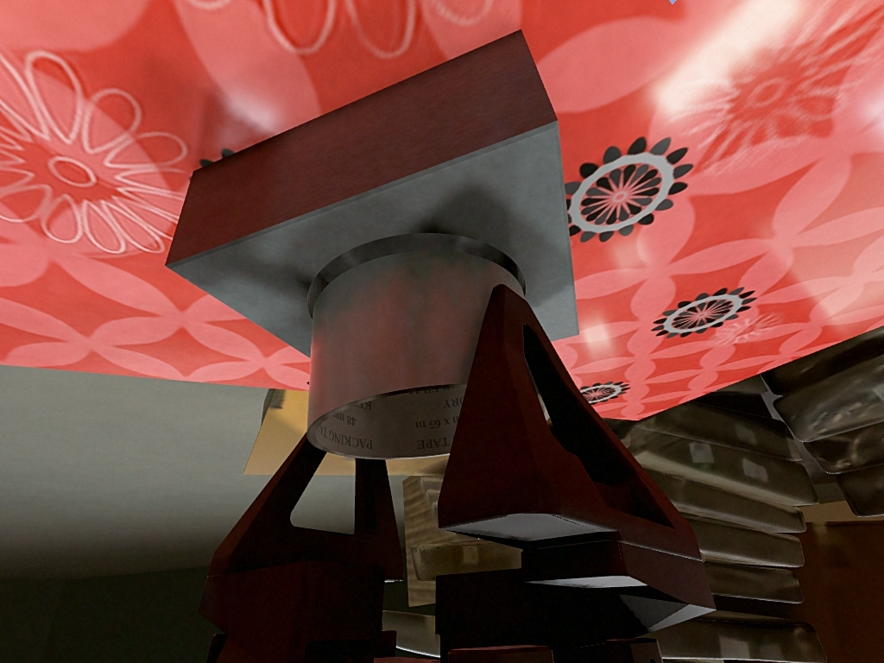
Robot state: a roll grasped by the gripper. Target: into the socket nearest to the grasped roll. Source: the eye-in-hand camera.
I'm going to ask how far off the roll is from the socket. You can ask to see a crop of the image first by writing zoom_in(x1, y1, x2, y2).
zoom_in(260, 70, 680, 490)
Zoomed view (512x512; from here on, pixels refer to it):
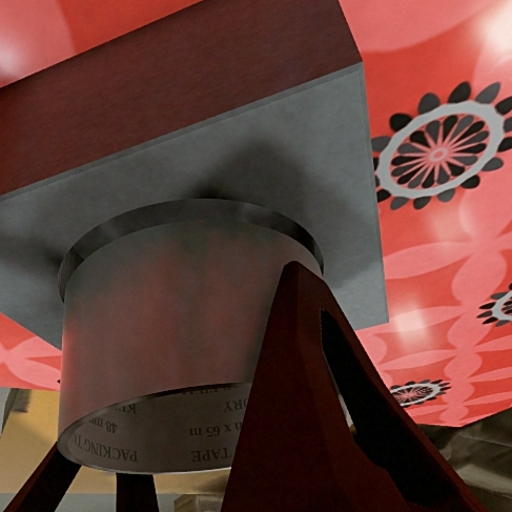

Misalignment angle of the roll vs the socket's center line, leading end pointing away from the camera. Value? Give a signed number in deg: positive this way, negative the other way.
-0.3

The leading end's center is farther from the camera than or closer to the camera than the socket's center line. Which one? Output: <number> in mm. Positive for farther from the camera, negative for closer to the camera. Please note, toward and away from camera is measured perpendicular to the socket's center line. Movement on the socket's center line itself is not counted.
+3.5

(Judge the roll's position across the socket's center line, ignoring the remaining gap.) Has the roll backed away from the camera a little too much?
Yes

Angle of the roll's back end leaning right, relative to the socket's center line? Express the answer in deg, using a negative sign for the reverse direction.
+0.6

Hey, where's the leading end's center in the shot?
(196, 304)

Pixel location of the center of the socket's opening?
(194, 290)

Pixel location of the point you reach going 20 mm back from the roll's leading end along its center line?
(202, 359)

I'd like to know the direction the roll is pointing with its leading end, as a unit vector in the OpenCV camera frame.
[-0.11, -0.87, 0.49]

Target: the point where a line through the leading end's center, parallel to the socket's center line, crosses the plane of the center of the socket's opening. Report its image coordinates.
(195, 296)
